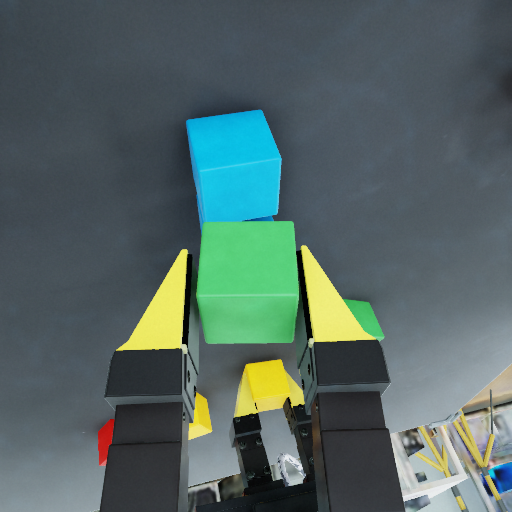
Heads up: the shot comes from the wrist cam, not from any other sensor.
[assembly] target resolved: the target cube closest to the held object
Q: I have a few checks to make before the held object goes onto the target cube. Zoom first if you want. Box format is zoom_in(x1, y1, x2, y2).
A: zoom_in(150, 120, 440, 410)
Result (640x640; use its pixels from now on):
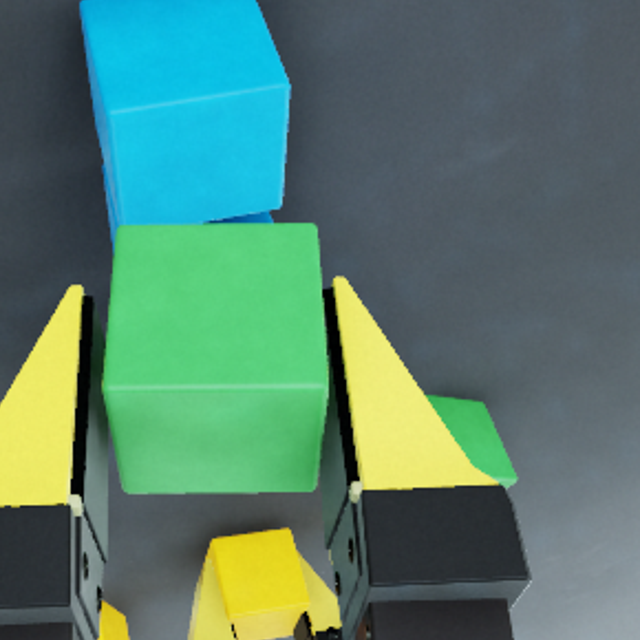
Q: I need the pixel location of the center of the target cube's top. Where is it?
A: [201, 166]
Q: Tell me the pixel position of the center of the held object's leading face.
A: [218, 283]
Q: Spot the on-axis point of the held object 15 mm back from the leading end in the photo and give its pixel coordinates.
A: [218, 360]
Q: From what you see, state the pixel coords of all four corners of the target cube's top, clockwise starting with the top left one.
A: [104, 113], [293, 84], [284, 211], [120, 239]
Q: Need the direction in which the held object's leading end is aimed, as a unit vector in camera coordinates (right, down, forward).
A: [-0.01, -0.79, 0.61]
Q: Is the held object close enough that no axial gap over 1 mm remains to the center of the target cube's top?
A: no
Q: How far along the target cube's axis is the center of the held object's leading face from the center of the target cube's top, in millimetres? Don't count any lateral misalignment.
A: 21.1 mm
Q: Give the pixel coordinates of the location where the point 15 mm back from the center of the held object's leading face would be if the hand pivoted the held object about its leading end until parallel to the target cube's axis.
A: [240, 359]
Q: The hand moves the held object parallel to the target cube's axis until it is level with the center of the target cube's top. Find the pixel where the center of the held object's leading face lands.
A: [190, 188]
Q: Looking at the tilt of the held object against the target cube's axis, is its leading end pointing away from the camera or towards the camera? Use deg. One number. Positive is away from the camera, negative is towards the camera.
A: 4
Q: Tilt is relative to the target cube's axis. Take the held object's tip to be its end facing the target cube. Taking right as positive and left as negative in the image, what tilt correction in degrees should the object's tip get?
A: -13°
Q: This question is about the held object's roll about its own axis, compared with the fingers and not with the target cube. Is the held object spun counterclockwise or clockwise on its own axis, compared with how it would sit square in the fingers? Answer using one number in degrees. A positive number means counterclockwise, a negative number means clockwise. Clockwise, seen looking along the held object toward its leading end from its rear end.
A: 0
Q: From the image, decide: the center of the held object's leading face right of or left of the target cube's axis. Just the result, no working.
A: left
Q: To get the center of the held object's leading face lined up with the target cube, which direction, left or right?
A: right
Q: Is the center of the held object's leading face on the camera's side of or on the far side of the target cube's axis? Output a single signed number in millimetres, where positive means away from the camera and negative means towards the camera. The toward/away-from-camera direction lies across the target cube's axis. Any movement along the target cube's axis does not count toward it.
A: 4.6
